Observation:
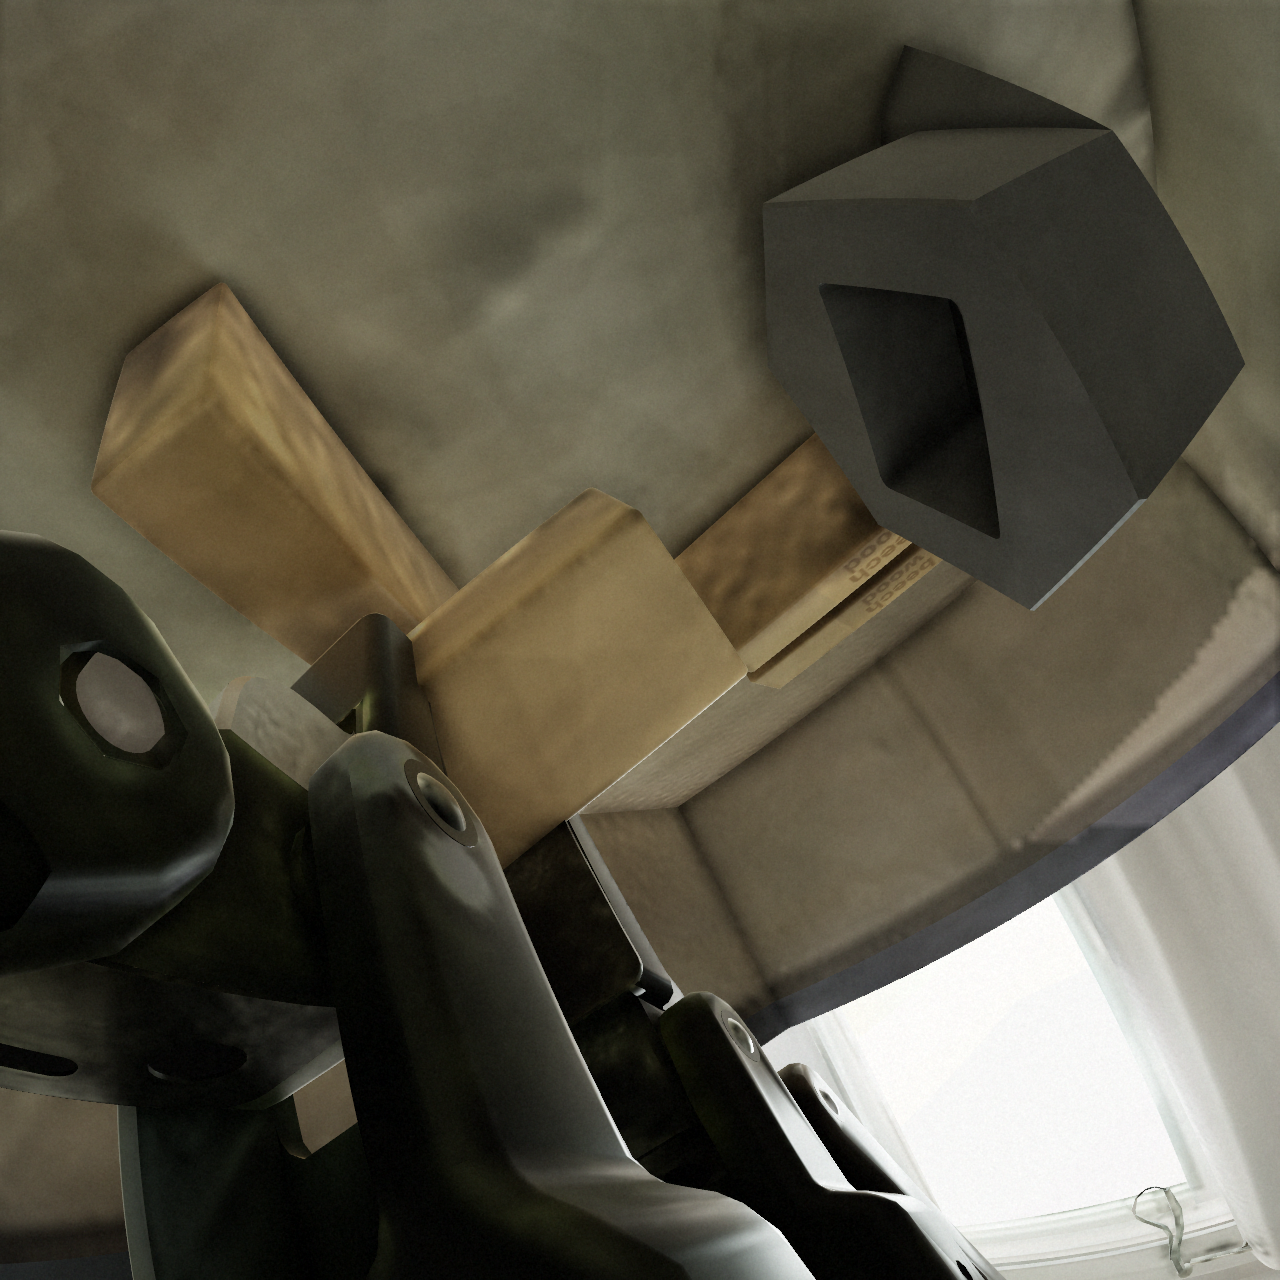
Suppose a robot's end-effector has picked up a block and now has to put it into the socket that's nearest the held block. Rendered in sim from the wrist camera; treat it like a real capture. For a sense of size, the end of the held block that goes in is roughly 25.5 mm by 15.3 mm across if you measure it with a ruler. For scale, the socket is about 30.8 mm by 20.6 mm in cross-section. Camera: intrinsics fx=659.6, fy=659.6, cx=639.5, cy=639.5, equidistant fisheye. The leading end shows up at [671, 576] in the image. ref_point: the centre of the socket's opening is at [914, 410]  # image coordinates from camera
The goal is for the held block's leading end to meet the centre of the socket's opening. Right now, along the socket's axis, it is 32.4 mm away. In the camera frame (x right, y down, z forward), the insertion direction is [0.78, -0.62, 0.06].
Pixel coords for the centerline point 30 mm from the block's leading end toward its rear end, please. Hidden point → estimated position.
[472, 747]
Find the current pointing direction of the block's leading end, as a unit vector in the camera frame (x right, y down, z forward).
[0.76, -0.65, 0.06]
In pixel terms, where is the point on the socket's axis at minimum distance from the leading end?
[696, 583]
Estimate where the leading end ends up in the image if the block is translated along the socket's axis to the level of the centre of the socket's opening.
[868, 422]
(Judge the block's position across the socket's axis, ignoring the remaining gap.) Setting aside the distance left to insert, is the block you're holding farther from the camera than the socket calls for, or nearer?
Farther
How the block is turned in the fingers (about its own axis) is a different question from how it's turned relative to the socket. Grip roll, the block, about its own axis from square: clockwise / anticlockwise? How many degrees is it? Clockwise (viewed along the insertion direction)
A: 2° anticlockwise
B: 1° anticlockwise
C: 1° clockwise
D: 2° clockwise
A
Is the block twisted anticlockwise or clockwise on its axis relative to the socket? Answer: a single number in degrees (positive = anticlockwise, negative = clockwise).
8
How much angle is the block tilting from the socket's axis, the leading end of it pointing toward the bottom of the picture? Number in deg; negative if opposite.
-2
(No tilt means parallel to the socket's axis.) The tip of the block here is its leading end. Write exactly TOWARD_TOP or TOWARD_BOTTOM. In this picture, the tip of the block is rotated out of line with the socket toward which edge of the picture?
TOWARD_TOP
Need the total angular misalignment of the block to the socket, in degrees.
2°
